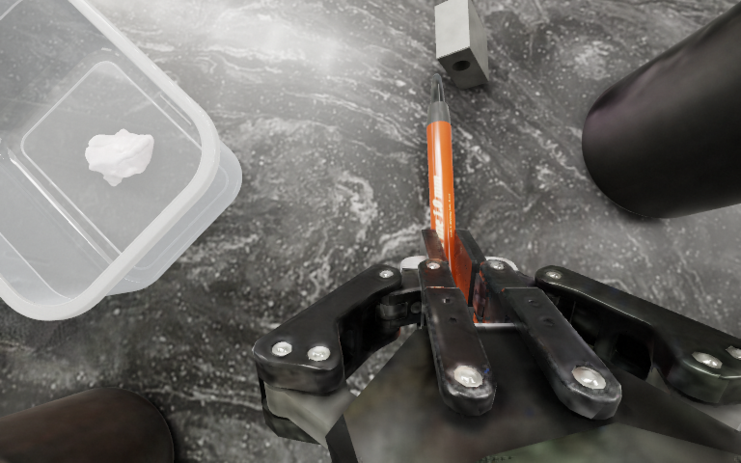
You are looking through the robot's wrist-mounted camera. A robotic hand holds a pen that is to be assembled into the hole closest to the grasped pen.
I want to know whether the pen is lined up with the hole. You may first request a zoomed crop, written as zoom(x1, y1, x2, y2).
zoom(360, 30, 490, 160)
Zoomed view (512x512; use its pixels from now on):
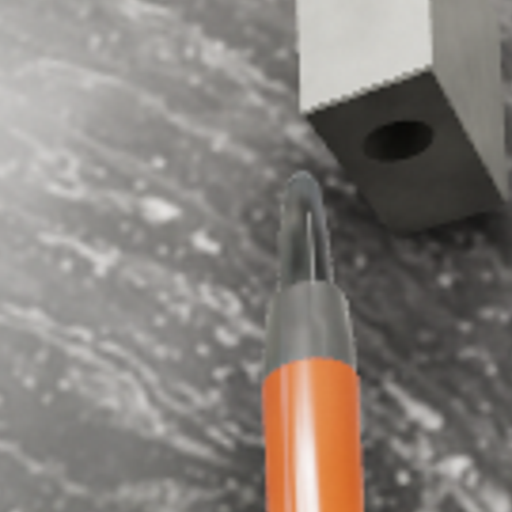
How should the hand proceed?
Swing the pen's tail end 11 deg to the far side, pivoting on its leading end. Move the pen 15 mm right and 6 mm to the far side. Then guide it straight in.
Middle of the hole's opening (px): (397, 141)
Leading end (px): (301, 175)
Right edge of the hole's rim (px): (434, 135)
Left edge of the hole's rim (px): (361, 147)
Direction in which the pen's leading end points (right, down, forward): [0.02, -0.96, 0.27]
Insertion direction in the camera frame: [-0.02, -1.00, 0.09]
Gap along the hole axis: 7 mm
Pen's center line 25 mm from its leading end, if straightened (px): (306, 333)
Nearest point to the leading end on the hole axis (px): (399, 182)
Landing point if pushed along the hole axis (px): (299, 133)
